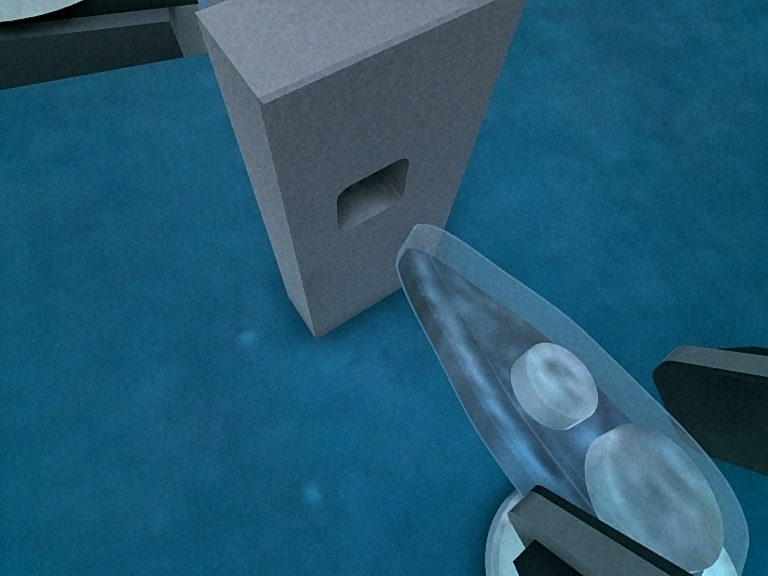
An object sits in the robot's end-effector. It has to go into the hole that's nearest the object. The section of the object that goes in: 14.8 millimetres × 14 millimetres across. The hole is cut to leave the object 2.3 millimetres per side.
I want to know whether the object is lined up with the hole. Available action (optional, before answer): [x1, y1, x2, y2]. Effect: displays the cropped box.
[220, 100, 570, 450]
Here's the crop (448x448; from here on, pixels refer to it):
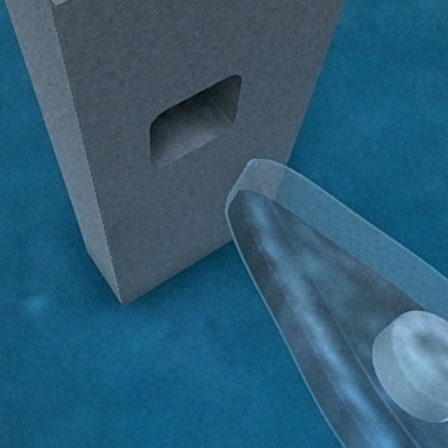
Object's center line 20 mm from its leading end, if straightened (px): [308, 268]
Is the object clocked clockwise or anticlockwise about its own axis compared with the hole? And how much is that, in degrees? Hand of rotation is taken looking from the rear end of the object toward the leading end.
24.7° clockwise
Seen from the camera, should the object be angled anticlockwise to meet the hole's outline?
Yes
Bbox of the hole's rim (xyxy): [148, 68, 244, 173]
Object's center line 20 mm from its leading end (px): [315, 263]
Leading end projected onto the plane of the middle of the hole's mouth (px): [196, 122]
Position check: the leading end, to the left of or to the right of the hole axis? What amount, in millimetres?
0.3 mm right
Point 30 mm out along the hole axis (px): [294, 251]
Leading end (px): [239, 178]
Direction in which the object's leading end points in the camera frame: [-0.61, -0.73, 0.29]
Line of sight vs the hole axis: 64.1°
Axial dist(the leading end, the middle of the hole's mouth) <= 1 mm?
No
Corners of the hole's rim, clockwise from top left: [148, 118], [244, 68], [233, 127], [151, 173]
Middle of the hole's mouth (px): [195, 123]
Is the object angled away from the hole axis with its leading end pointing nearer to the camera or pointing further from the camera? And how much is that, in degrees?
0.1° further
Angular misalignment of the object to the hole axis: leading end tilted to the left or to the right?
Left
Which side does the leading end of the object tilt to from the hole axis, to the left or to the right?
Left
